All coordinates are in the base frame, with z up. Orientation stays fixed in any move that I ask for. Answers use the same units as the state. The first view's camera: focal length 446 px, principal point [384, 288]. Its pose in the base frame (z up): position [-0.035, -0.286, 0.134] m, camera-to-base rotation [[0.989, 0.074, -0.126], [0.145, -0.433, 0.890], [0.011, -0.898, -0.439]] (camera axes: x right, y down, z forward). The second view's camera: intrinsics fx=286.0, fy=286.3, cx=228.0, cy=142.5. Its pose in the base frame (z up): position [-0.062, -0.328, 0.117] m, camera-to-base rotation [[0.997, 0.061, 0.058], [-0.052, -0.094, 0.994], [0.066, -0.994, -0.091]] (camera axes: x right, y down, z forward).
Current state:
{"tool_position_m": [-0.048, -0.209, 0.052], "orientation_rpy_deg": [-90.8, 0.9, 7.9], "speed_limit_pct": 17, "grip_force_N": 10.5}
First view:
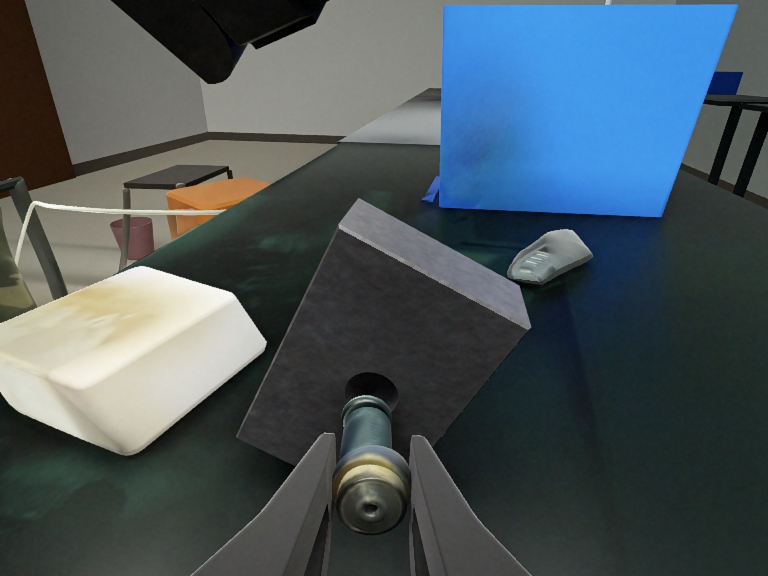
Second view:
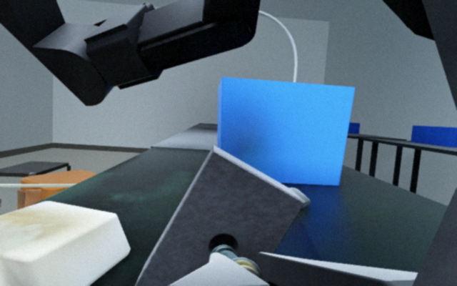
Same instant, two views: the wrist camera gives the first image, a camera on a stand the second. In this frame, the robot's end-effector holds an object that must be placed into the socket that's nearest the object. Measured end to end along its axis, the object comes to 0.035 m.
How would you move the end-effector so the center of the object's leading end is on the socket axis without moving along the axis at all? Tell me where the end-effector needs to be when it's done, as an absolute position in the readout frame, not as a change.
[-0.048, -0.209, 0.055]
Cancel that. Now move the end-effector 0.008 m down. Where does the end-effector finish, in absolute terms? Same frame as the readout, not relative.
[-0.048, -0.209, 0.044]
